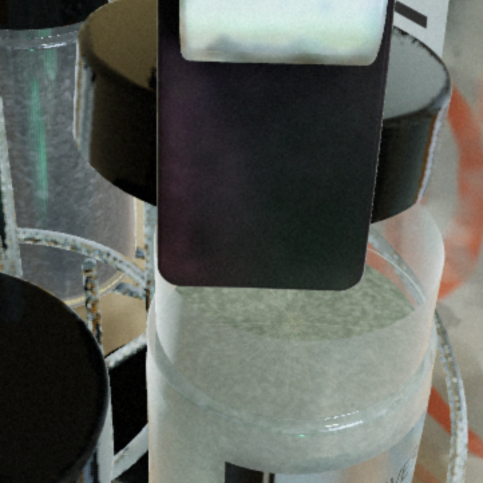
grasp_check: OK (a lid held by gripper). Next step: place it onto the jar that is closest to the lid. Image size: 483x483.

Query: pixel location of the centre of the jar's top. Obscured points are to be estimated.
[294, 315]
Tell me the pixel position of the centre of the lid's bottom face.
[256, 142]
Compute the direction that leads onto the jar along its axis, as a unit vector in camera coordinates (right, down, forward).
[-0.08, 0.77, 0.64]
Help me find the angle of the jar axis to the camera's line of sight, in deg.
46
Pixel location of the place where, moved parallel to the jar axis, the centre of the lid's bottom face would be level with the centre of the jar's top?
[246, 315]
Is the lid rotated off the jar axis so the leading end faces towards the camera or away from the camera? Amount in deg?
9° towards
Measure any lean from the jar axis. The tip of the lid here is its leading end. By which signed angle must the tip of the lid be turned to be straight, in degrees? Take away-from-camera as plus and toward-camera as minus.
+9°
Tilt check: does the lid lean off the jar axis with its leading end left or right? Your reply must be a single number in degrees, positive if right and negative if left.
-3
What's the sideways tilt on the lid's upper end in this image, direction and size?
Right, 3°
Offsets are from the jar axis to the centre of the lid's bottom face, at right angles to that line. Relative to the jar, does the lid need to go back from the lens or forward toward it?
Back from the lens, 0.7 mm.
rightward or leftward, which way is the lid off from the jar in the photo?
leftward
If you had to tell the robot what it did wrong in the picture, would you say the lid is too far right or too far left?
I'd say it's too far left.
